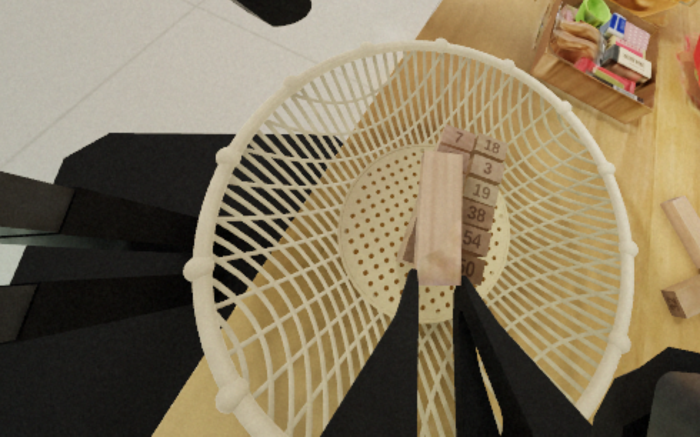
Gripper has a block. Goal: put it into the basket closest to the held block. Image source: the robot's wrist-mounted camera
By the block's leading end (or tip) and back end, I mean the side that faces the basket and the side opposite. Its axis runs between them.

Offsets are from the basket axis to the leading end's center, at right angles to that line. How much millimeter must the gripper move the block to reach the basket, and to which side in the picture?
9 mm to the right
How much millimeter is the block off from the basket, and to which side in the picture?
9 mm to the left
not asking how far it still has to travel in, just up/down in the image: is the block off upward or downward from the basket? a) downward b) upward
a
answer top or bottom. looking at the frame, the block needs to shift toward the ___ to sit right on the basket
top
